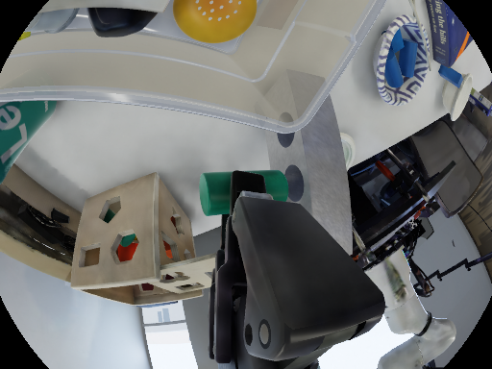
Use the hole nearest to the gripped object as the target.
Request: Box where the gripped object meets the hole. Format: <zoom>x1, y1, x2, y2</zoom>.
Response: <zoom>170, 70, 360, 260</zoom>
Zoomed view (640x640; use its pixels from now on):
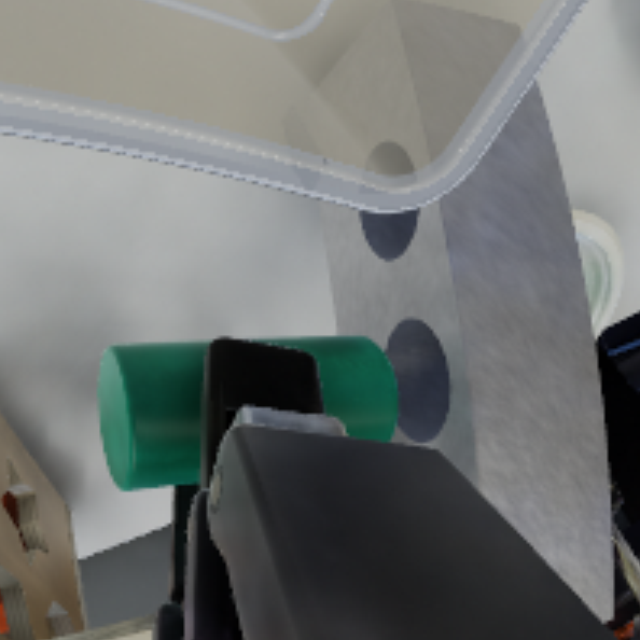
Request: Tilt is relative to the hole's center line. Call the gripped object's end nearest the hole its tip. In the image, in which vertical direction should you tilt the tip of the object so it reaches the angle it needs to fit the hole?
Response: Up
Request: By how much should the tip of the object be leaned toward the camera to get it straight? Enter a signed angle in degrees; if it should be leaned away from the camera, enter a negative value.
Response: 8°
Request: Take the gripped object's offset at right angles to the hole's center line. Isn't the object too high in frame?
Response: No
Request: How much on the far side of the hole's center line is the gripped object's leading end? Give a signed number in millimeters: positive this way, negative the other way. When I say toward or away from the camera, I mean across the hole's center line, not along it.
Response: -1.9
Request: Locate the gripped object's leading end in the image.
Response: x=362, y=397
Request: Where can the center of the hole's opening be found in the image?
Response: x=414, y=380
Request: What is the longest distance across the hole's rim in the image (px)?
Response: 125 px
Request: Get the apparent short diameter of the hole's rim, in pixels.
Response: 65 px
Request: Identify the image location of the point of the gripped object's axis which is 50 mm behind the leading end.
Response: x=160, y=416
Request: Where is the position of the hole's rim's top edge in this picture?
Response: x=406, y=318
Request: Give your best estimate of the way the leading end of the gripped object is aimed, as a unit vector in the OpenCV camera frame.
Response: [0.90, -0.07, 0.43]
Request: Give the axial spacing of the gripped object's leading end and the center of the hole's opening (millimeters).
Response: 16.4 mm
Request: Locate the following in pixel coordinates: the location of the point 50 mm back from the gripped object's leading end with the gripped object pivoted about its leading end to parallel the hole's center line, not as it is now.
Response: x=154, y=423
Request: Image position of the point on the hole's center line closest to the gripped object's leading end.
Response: x=357, y=387
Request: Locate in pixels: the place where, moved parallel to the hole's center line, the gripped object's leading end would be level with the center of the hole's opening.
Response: x=419, y=389
